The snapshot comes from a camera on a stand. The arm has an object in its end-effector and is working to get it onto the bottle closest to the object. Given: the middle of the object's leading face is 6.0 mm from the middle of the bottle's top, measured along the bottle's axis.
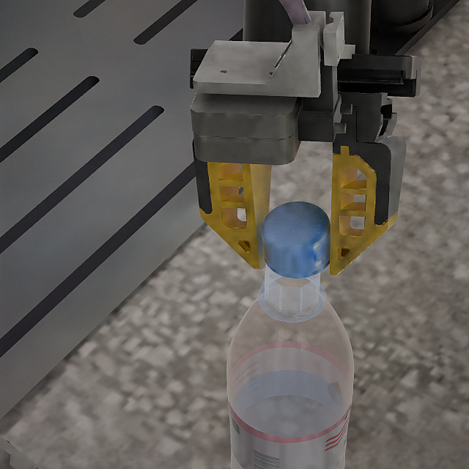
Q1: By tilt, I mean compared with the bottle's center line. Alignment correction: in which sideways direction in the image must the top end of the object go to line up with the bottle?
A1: Right

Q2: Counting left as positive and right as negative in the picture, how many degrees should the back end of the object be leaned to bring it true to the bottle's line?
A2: -6°

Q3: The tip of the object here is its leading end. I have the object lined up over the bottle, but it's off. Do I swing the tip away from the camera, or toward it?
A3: Toward the camera.

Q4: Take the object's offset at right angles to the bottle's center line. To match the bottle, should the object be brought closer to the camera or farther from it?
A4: Closer

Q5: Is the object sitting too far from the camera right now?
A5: Yes

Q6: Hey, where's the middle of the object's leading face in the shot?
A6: (299, 253)

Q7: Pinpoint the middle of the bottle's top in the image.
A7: (293, 268)

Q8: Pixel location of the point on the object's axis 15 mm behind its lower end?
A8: (296, 230)

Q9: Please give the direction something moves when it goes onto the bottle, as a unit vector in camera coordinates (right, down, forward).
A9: [0.00, 0.72, 0.70]

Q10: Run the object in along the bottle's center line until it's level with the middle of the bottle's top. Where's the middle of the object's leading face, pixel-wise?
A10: (298, 262)
